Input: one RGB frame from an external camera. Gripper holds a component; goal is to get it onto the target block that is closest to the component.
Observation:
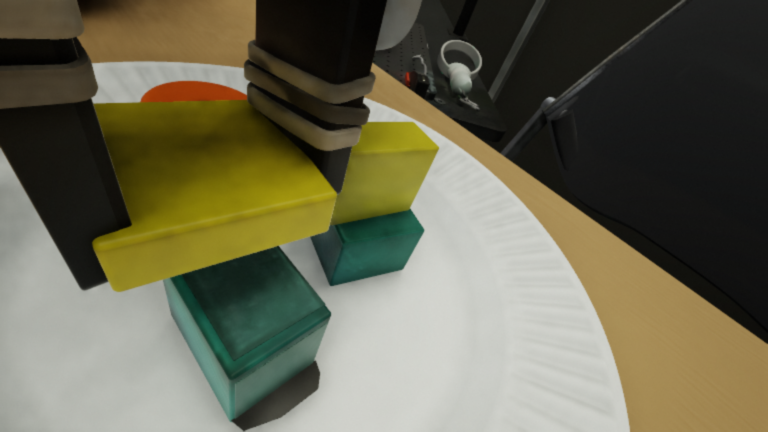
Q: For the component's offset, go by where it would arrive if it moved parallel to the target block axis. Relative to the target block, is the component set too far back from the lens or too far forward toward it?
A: Too far back from the lens, 2.5 mm.
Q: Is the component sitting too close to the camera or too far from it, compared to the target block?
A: Too far
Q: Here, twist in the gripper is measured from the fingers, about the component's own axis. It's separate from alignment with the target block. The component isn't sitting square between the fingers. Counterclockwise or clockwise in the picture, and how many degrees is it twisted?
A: Clockwise, 10°
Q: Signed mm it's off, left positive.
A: 6.1 mm
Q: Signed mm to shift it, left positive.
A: -6.1 mm
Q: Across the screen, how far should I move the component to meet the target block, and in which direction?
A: 6.1 mm to the right
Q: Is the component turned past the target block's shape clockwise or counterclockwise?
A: clockwise
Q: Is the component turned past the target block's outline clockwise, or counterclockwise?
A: clockwise
